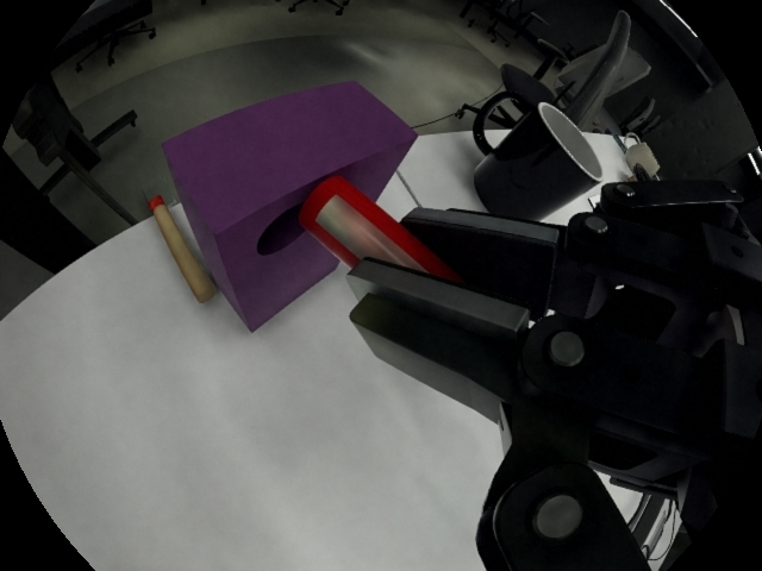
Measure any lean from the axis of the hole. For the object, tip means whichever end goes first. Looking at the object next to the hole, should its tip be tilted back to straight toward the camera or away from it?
Its tip should be tilted back toward the camera.
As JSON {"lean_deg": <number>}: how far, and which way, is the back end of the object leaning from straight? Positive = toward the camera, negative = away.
{"lean_deg": 3}
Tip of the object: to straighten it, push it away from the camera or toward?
Toward
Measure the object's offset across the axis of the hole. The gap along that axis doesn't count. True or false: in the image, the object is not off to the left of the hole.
True
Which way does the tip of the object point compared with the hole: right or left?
Left
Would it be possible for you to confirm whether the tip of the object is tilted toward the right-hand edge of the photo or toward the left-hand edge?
It is tilted toward the left-hand edge.
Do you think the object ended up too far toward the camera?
Yes
